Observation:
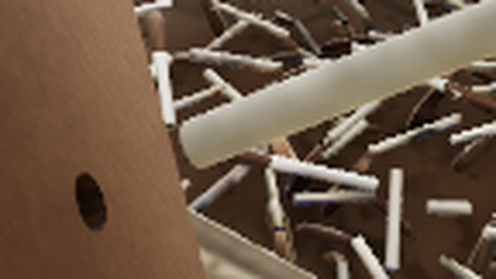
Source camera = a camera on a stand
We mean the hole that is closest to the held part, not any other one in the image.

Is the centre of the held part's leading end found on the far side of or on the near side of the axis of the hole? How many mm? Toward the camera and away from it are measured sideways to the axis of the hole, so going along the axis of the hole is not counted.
1.5 mm to the near side
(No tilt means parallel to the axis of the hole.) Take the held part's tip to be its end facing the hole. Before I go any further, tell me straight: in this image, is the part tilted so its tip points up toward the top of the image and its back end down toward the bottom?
No
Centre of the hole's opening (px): (91, 202)
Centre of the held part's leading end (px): (191, 145)
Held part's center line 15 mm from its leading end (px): (338, 87)
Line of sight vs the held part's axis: 69°
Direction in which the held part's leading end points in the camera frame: [-0.88, 0.37, 0.28]
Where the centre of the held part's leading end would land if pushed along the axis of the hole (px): (78, 186)
